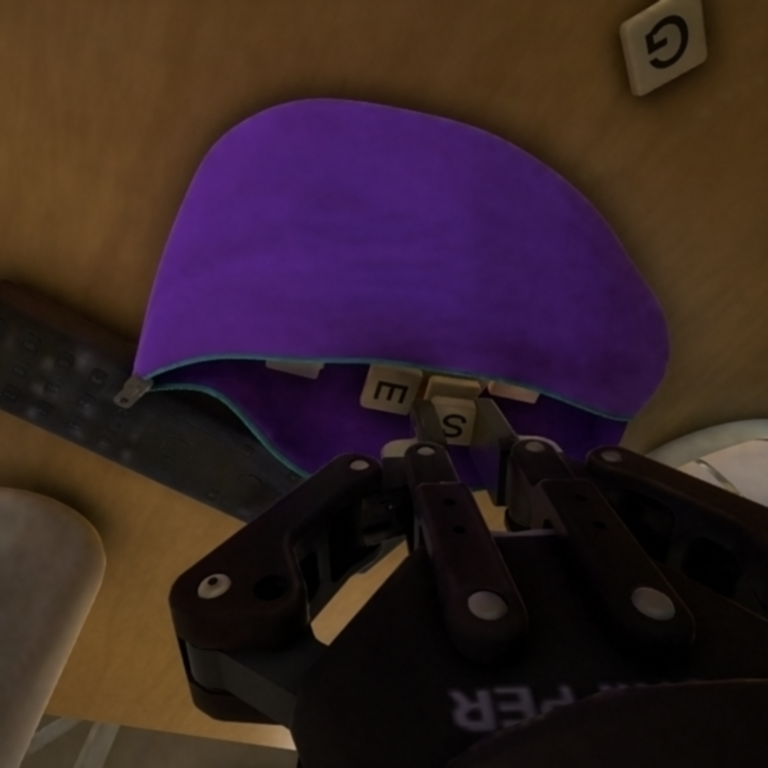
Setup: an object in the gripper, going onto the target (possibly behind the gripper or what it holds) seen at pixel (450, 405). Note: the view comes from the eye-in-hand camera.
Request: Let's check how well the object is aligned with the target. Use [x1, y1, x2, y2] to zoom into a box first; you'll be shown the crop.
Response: [390, 360, 510, 480]
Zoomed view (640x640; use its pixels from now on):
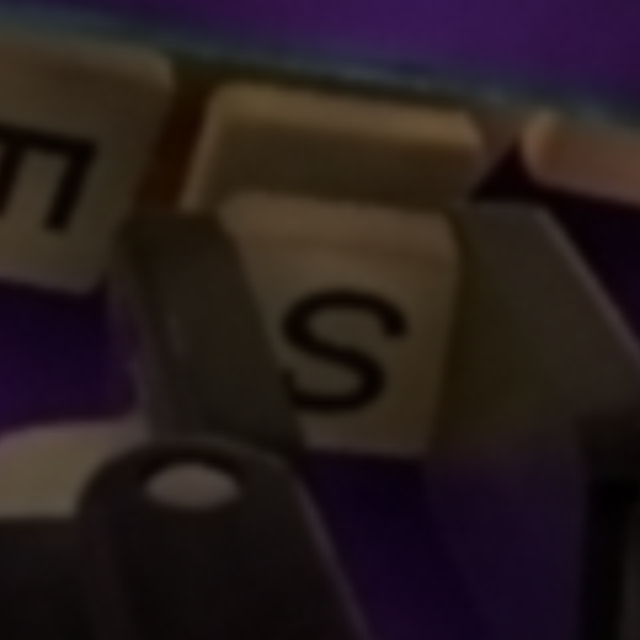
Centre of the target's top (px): (322, 242)
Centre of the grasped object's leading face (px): (325, 305)
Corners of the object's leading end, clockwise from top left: (226, 185), (500, 218), (416, 415), (159, 388)
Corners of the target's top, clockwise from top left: (223, 115), (493, 151), (413, 360), (158, 329)
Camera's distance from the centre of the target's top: 17.8 cm
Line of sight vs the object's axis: 44 degrees
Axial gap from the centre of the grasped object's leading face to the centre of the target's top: 5.3 mm
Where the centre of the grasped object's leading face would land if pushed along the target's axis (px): (313, 257)

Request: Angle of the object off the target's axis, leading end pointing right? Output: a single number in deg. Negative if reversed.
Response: 1

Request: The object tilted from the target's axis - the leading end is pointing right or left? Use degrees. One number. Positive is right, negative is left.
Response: 1

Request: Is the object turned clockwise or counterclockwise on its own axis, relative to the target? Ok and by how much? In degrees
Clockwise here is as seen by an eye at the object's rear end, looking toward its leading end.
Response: 0 degrees

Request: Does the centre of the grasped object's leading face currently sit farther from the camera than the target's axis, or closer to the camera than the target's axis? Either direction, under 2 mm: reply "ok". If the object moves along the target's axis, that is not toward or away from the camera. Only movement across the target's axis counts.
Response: ok

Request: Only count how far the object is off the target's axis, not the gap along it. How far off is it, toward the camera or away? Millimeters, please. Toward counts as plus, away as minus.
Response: -1.1 mm

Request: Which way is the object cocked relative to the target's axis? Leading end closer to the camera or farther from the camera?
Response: Closer

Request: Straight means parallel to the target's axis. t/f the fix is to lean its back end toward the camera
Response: true
